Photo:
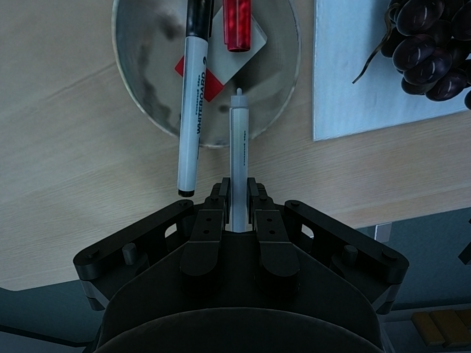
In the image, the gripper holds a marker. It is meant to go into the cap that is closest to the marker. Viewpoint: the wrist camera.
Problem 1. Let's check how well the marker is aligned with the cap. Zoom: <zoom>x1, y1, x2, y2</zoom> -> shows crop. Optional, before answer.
<zoom>170, 20, 320, 170</zoom>
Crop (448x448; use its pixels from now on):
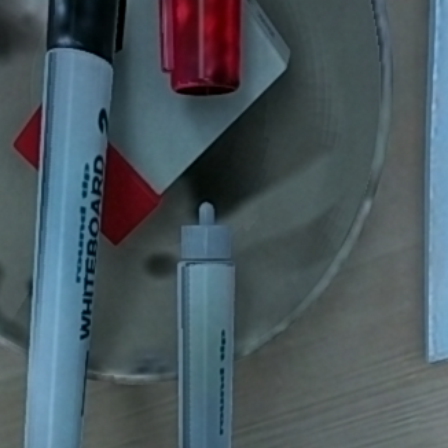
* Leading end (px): x=206, y=202
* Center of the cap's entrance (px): x=205, y=91
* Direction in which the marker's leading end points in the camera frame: [0.00, -0.94, -0.35]
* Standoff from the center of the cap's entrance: 21.7 mm
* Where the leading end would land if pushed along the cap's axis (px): x=205, y=89
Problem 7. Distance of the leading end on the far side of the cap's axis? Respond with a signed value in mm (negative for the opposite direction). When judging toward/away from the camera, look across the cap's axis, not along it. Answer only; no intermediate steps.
-2.2
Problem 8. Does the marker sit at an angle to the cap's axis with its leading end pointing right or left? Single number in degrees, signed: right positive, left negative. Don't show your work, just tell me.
1
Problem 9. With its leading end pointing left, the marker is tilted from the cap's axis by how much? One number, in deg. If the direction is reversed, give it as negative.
-1
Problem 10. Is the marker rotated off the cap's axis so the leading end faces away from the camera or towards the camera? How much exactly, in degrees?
Away, 5 degrees
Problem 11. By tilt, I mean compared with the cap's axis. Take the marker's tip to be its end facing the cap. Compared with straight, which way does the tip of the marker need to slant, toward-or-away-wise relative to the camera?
Toward the camera
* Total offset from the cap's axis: 2.2 mm
